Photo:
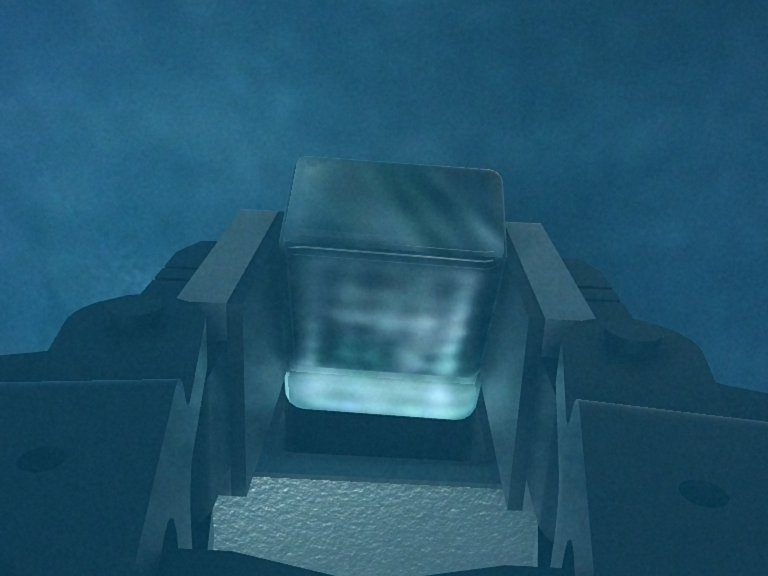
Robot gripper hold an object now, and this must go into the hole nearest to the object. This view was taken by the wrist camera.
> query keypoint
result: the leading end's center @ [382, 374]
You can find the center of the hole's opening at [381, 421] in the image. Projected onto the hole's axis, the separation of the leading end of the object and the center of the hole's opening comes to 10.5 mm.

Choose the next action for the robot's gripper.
Swing the object's tail end 29° away from the camera, pivoting on its leading end. Shift the object 0.42 cm away from the camera. Then slide it straight in.

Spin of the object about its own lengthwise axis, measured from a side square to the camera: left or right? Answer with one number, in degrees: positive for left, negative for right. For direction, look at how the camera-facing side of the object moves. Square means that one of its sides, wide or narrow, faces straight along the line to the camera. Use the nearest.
-1

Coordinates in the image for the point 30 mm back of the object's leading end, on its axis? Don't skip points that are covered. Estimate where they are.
[393, 237]

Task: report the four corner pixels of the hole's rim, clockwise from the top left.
[287, 385], [474, 395], [488, 462], [272, 451]

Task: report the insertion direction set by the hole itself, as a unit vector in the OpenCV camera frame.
[-0.06, 0.93, 0.35]

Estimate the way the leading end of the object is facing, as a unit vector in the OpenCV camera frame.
[-0.05, 0.65, 0.76]

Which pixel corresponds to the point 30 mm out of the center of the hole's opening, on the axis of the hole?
[392, 244]

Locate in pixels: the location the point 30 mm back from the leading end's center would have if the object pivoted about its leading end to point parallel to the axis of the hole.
[394, 182]

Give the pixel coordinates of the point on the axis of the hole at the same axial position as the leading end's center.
[385, 362]

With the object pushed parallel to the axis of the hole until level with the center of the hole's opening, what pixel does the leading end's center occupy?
[378, 434]
